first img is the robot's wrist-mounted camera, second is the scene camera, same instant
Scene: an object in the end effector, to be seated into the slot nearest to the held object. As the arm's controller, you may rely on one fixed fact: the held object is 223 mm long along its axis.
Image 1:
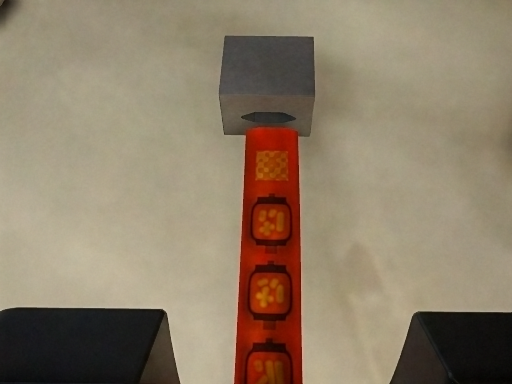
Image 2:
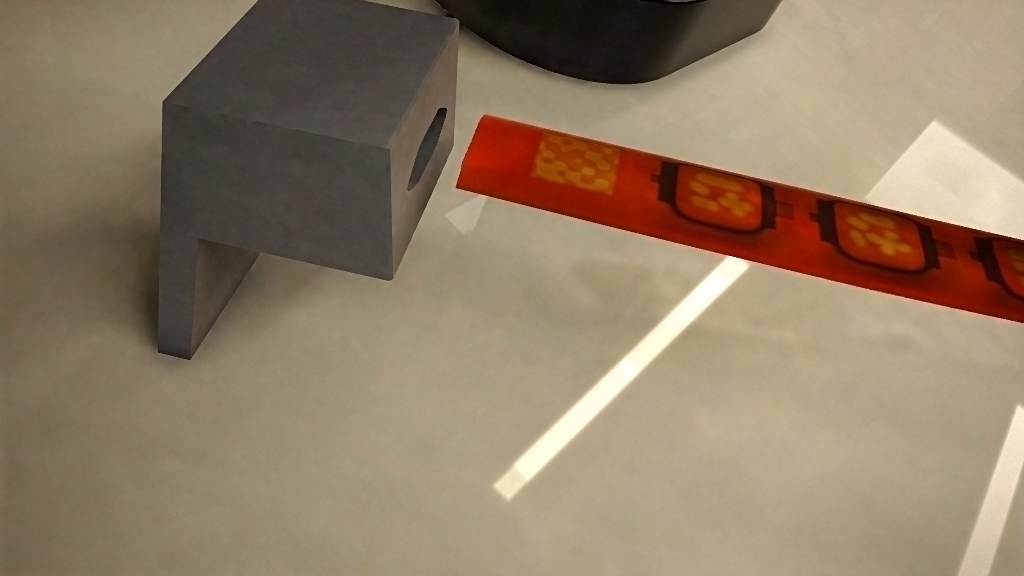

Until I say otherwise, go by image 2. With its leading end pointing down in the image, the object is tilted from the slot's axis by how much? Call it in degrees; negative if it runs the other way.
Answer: -2
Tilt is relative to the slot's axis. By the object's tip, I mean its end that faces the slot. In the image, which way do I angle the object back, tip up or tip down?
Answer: Tip down
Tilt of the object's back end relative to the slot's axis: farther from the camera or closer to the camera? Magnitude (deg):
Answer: farther, 2 deg
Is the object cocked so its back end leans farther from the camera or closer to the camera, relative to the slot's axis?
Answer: farther
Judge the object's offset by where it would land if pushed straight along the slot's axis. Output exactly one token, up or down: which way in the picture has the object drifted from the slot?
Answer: up
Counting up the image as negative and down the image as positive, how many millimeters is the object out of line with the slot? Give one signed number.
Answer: -1.2 mm
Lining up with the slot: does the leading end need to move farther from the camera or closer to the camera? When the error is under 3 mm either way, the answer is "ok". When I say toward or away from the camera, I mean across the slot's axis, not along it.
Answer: ok
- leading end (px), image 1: [271, 130]
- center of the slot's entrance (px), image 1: [268, 117]
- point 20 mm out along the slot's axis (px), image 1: [267, 155]
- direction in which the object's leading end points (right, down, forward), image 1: [0.03, -0.89, 0.45]
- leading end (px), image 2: [469, 147]
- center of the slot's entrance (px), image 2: [428, 145]
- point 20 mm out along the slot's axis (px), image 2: [541, 169]
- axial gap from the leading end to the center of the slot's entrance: 7.0 mm
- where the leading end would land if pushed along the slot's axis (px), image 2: [431, 139]
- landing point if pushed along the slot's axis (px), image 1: [272, 117]
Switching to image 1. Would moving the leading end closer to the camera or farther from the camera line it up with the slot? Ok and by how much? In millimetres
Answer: farther, 0.3 mm
